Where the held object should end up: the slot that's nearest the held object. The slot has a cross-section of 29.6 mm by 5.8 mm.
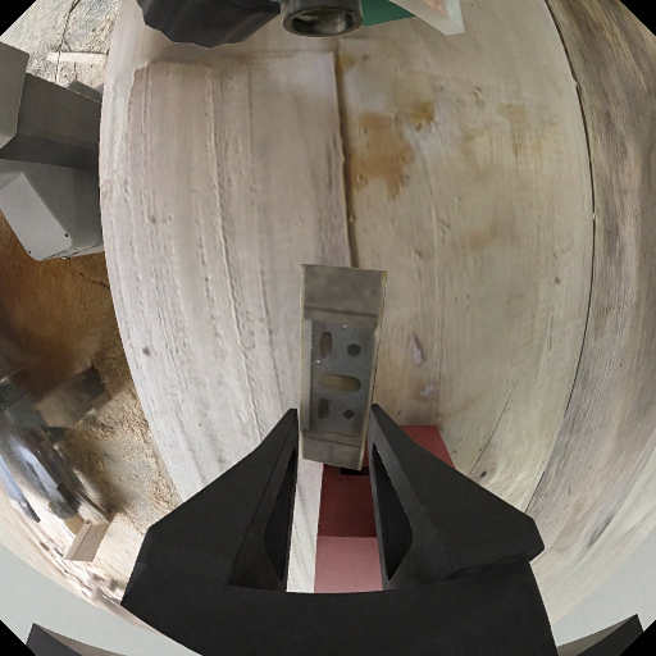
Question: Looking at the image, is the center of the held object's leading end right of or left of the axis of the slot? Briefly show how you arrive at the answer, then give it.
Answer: Leading end at (330, 462), slot at (375, 471)
Gap along the axis ≈ 1.4 mm
Pushed straight in, it lands at (330, 464)
Its miss has a component of 45.0 px left
Scale that way ≈ 2.33 px/mm
Offset = 45.0 / 2.33 = 19.3 mm
So: left
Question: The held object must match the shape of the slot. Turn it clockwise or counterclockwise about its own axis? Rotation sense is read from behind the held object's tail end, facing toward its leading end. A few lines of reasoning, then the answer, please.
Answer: Across its leading end, its midline runs from (300, 456) to (361, 468)
Matched to the slot, that would run from (299, 460) to (362, 463)
So it's rolled about 11° clockwise
So: counterclockwise
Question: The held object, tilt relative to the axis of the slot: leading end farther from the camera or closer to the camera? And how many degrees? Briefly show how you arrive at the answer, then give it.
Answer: If it were straight, the held object would be seen about 47° from end-on
It's seen about 44° from end-on
Its tail end leans 47 - 44 = 3° closer to the camera, so its leading end points farther from the camera
So: farther, 3 deg
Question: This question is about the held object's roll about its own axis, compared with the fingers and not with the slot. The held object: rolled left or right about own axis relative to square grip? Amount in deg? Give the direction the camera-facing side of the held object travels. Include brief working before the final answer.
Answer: Across its leading end, its midline runs from (300, 456) to (361, 468)
Square in the fingers, that would run from (299, 461) to (361, 462)
So it's rolled about 14° left
So: left, 14 deg
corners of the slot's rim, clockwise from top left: (340, 465), (407, 466), (409, 475), (340, 474)
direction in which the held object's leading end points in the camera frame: [-0.05, 0.93, 0.36]
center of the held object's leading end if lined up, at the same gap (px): (375, 468)
